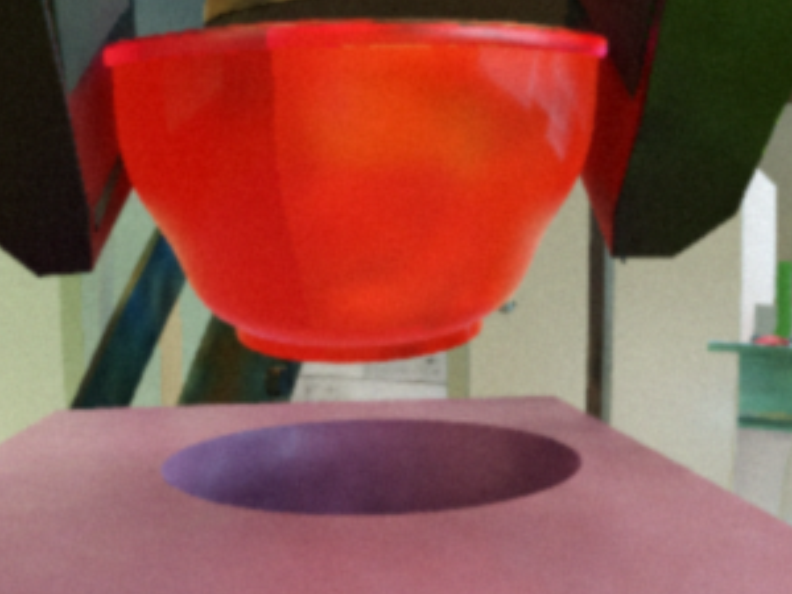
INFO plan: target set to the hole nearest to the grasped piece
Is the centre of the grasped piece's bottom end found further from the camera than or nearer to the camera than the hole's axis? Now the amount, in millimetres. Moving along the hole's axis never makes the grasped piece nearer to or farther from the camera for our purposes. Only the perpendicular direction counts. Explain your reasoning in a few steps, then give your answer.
Leading end at (359, 323), hole at (371, 455)
Gap along the axis ≈ 14.5 mm
Pushed straight in, it lands at (361, 463)
Its miss has a component of 6.9 px nearer to the camera
Scale that way ≈ 2.1 px/mm
Offset = 6.9 / 2.1 = 3.3 mm
=> 3.3 mm nearer
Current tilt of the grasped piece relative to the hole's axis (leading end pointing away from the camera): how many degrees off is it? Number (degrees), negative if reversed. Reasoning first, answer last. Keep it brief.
If it were straight, the grasped piece would be seen about 86° from end-on
It's seen about 74° from end-on
Its top leans 86 - 74 = 12° nearer to the camera, so its leading end points further from the camera
=> 12
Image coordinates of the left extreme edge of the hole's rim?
(166, 459)
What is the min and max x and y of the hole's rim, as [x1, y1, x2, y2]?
[162, 419, 580, 515]
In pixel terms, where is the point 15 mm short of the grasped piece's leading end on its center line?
(356, 174)
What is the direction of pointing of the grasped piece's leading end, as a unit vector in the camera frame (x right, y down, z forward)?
[-0.02, 0.92, 0.39]
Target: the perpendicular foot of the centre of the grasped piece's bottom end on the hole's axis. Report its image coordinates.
(369, 320)
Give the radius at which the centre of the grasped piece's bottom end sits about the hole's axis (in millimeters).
3.4
